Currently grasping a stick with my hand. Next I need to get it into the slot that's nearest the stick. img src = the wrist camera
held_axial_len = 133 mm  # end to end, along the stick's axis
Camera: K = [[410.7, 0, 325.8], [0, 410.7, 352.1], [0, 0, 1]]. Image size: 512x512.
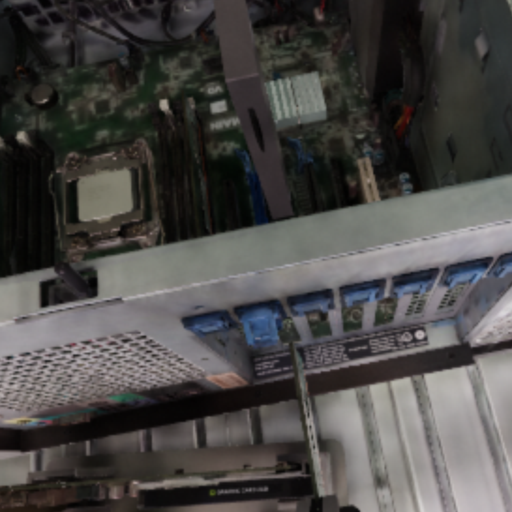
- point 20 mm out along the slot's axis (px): [262, 161]
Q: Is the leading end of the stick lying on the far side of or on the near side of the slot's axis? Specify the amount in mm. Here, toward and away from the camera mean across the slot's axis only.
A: 19 mm to the near side
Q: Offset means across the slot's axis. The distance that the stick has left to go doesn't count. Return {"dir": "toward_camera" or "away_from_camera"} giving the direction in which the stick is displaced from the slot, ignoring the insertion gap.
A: {"dir": "toward_camera"}
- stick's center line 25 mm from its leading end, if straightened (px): [306, 411]
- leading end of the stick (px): [296, 352]
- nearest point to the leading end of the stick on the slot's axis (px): [297, 363]
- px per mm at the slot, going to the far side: 1.5
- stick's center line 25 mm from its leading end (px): [306, 411]
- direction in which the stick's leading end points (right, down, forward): [-0.18, -0.95, 0.24]
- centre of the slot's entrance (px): [257, 131]
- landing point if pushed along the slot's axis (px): [253, 101]
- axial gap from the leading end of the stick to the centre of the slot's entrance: 134 mm
